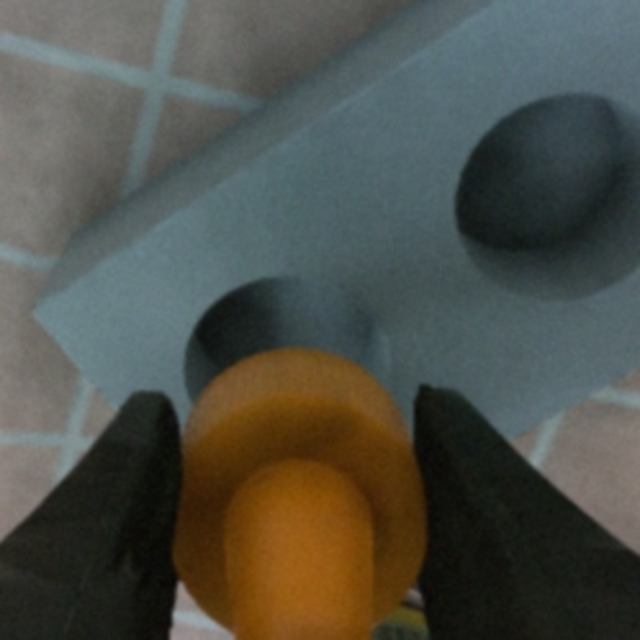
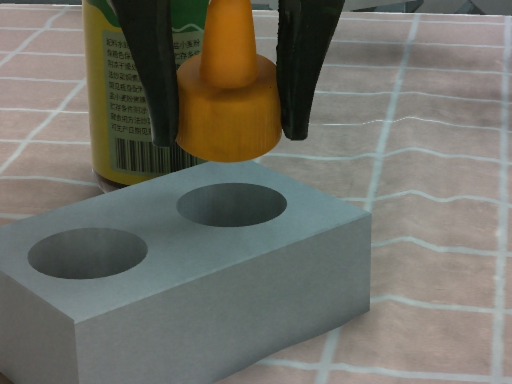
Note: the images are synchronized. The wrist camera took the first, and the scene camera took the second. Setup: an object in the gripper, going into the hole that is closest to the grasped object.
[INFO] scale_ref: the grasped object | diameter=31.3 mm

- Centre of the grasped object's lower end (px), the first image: [295, 460]
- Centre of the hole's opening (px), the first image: [287, 370]
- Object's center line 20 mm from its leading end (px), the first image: [300, 533]
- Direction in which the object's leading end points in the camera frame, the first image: [0.00, -0.08, 1.00]
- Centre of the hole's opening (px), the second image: [231, 204]
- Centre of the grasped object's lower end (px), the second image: [227, 132]
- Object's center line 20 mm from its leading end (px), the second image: [227, 72]
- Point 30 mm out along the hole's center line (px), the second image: [229, 107]
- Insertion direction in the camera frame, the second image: [0.02, 0.92, 0.39]
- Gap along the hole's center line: 22 mm
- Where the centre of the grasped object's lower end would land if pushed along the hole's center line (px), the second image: [229, 203]
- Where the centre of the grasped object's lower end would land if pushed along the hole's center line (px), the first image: [290, 373]
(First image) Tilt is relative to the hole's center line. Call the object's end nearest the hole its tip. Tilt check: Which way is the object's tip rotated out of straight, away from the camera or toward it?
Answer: The tip is rotated 13° away from the camera.
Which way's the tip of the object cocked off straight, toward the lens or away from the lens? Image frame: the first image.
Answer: Away
